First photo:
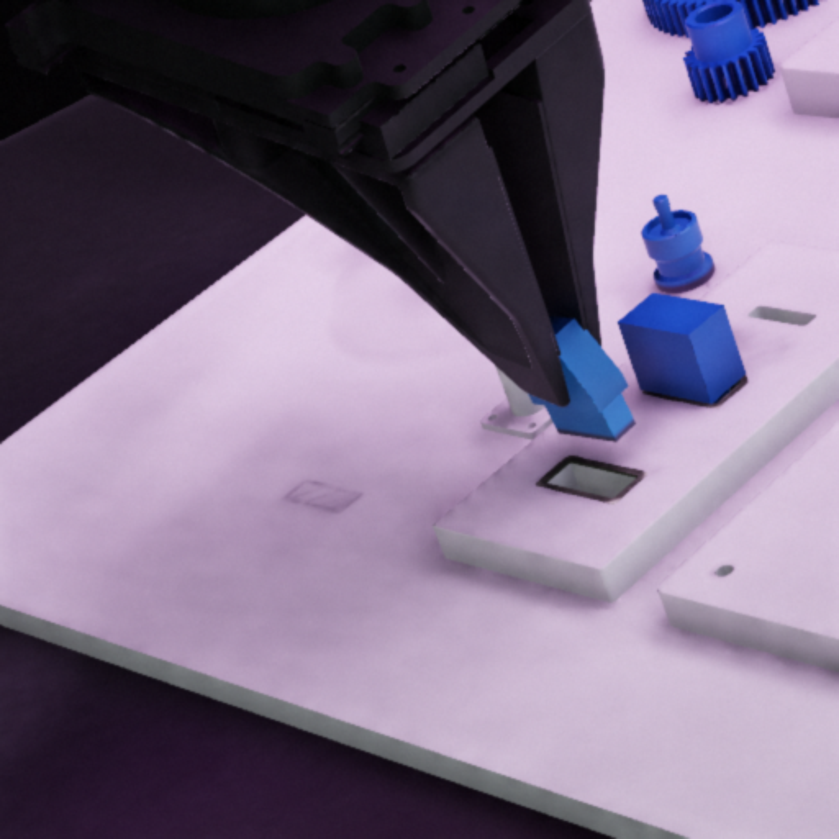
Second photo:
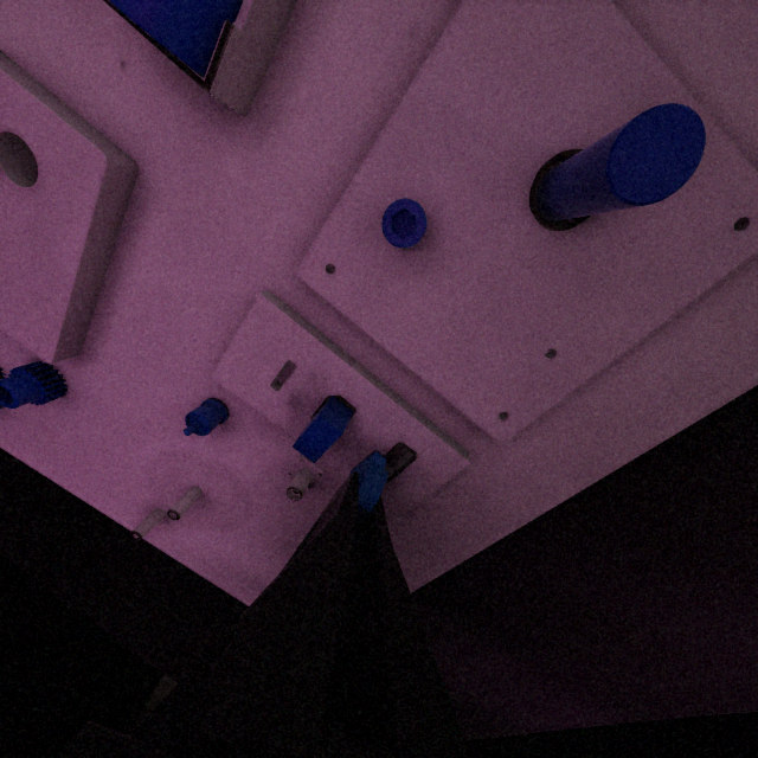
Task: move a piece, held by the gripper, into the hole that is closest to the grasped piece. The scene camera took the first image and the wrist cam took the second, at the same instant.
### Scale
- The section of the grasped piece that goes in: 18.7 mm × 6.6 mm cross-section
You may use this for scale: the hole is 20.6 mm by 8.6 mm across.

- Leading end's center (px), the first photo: (597, 428)
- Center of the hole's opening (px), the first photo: (590, 479)
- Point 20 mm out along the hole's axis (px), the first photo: (562, 399)
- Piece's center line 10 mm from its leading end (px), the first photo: (577, 390)
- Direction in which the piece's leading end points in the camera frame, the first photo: [0.42, 0.80, 0.43]
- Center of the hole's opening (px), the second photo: (393, 462)
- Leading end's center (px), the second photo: (368, 463)
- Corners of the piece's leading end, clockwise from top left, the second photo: (351, 469), (376, 449), (387, 457), (362, 476)
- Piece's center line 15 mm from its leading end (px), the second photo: (361, 489)
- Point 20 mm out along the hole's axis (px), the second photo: (388, 493)
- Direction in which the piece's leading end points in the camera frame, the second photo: [0.17, -0.50, 0.85]
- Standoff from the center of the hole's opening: 5.2 mm
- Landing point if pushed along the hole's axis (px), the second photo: (370, 456)
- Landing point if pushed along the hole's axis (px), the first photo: (604, 448)

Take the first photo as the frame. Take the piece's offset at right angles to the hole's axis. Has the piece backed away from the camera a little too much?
Yes

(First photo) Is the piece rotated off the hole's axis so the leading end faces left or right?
Right

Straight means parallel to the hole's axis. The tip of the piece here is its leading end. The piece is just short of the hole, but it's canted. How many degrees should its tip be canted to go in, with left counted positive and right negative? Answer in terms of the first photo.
+6°

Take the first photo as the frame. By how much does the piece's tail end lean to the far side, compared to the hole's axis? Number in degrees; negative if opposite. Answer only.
2

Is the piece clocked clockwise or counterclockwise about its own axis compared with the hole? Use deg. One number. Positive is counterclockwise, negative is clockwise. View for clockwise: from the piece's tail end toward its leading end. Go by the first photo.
-2

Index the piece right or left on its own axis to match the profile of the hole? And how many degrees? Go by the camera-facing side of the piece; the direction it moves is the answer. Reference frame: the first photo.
Right, 2 degrees

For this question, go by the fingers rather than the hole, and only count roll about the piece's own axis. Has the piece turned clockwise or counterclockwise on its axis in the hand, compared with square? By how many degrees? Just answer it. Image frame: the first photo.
Clockwise, 1 degree

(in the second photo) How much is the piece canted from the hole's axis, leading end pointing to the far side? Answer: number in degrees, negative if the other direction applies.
-6

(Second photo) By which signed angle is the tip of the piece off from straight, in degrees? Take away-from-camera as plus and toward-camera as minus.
-6°

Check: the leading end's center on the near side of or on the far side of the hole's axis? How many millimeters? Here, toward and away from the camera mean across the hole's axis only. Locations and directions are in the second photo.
Near side, 0.2 mm
